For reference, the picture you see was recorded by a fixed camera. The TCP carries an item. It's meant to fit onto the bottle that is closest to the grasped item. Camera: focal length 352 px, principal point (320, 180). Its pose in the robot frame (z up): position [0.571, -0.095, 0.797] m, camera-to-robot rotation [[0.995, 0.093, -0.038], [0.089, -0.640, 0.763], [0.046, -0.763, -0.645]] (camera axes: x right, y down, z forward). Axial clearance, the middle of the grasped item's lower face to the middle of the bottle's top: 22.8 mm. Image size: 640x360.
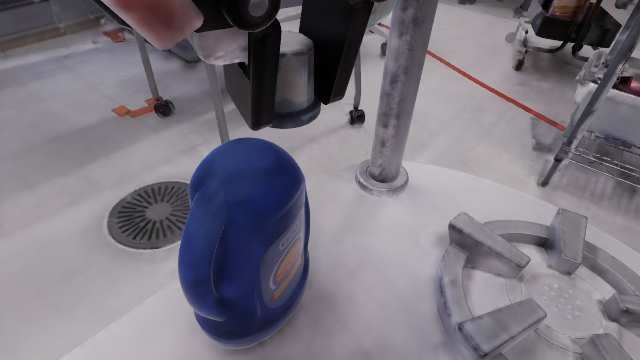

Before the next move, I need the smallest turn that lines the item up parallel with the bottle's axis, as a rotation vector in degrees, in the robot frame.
[-2, -1, 0]

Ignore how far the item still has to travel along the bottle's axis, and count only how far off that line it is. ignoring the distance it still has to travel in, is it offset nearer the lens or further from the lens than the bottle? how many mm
nearer the lens, 6 mm

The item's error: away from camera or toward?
Toward the camera.

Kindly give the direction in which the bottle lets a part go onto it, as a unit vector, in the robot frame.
[0.00, 0.00, -1.00]

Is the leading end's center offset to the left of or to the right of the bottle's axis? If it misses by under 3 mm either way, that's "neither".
right

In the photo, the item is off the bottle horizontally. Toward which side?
The right side

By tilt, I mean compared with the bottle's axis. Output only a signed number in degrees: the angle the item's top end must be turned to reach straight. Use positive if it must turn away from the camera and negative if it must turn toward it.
2

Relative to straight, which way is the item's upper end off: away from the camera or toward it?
Its upper end is off toward the camera.

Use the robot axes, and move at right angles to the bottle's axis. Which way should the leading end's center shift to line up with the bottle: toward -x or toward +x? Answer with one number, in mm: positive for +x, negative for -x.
-17

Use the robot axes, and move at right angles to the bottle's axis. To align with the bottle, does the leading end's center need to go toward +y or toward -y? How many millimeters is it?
+y, 2 mm
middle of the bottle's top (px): (244, 153)
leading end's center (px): (283, 108)
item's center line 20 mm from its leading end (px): (282, 53)
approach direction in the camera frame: [-0.05, 0.76, 0.65]
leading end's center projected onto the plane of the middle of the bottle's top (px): (284, 160)
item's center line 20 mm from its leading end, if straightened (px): (282, 52)
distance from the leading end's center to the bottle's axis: 17 mm
